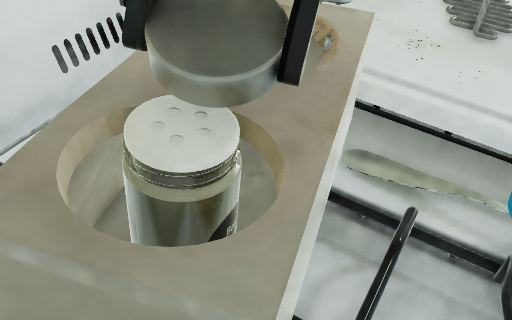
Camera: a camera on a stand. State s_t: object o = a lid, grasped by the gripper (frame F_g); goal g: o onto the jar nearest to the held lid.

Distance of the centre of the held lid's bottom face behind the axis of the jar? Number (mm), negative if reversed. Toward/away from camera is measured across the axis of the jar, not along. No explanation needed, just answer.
+8.1
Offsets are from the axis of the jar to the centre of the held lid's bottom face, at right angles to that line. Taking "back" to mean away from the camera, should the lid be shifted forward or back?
forward
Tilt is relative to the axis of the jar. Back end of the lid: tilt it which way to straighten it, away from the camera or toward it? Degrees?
Away from the camera, 16°
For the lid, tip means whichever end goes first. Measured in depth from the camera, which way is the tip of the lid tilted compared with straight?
Away from the camera
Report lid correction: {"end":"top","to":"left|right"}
{"end":"top","to":"right"}
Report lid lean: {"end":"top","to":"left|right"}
{"end":"top","to":"left"}
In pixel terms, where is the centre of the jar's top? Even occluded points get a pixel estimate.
(182, 124)
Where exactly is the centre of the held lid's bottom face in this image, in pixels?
(219, 55)
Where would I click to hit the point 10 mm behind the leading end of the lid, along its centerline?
(218, 32)
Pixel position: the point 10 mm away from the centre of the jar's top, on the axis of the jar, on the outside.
(182, 100)
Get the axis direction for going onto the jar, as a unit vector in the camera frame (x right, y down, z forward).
[-0.08, 0.75, 0.65]
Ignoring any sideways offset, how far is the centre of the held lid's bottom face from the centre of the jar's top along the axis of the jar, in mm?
22.6 mm
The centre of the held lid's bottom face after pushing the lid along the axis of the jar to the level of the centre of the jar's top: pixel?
(216, 111)
